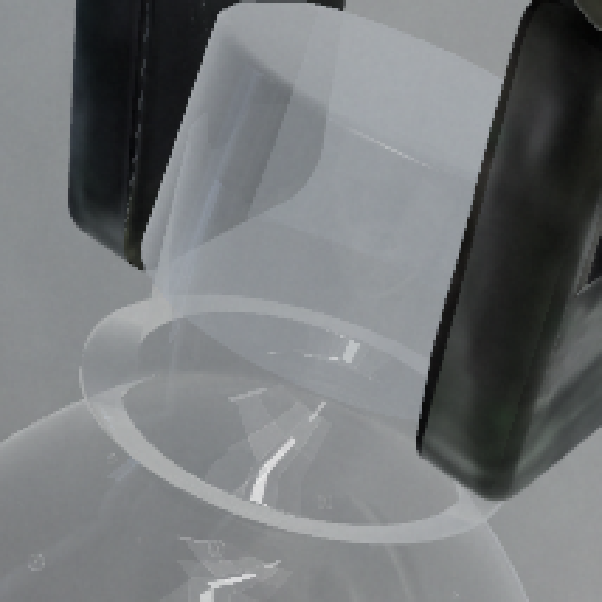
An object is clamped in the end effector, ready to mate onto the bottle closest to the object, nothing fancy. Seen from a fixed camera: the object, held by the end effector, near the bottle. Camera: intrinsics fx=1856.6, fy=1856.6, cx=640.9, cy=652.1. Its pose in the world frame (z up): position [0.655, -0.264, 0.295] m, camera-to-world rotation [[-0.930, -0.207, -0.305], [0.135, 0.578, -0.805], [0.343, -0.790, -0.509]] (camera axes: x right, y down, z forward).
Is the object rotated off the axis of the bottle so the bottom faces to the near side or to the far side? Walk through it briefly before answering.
Bottom at (338, 315)
10 mm back along its center line: (386, 193)
If it were straight, that would be at (375, 191)
The difference has a component of 2.4 px to the far side
At about 4.95 px/mm, that's 2.4 / 4.95 = 0.5 mm
Its top leans asin(0.5 / 10) = 3° that way, so its bottom points to the near side
=> Near side

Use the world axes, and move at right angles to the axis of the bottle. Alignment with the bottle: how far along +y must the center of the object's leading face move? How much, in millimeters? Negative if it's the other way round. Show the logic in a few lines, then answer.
Move right ≈ -0.4 mm, along [-0.99, 0.12, 0.00]
Move to the far side ≈ -0.6 mm, along [-0.12, -0.99, 0.00]
y: -0.4 × 0.12 + -0.6 × -0.99 = 0.5 mm
=> +0.5

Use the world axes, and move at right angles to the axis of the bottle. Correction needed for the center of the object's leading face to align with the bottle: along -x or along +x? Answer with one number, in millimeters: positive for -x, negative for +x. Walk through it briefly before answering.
Move right ≈ -0.4 mm, along [-0.99, 0.12, 0.00]
Move to the far side ≈ -0.6 mm, along [-0.12, -0.99, 0.00]
x: -0.4 × -0.99 + -0.6 × -0.12 = 0.5 mm
=> -0.5

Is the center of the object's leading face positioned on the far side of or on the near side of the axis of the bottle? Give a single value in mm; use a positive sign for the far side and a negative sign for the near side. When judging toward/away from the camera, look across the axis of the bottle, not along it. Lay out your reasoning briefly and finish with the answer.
Bottom at (338, 315), bottle at (308, 397)
Gap along the axis ≈ 6.9 mm
Pushed straight on, it lands at (315, 395)
Its miss has a component of 3.7 px to the far side
Scale that way ≈ 5.95 px/mm
Offset = 3.7 / 5.95 = 0.6 mm
=> +0.6

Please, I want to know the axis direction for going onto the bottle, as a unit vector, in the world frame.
[0.00, 0.00, -1.00]

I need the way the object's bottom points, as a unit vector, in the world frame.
[0.09, 0.04, -1.00]

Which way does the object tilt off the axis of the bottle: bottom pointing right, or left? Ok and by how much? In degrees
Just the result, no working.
Left, 5 degrees

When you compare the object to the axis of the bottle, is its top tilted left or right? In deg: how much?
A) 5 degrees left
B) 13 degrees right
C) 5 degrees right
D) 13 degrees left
C

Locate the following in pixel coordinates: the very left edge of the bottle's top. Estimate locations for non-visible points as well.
(88, 328)

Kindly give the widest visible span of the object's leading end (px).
410 px

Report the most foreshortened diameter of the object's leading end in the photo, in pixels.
147 px

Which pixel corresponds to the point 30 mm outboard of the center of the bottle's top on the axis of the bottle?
(420, 14)

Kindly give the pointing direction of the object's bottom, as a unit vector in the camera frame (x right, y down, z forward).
[-0.42, 0.79, 0.45]

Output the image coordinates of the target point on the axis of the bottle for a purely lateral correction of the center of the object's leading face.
(332, 316)
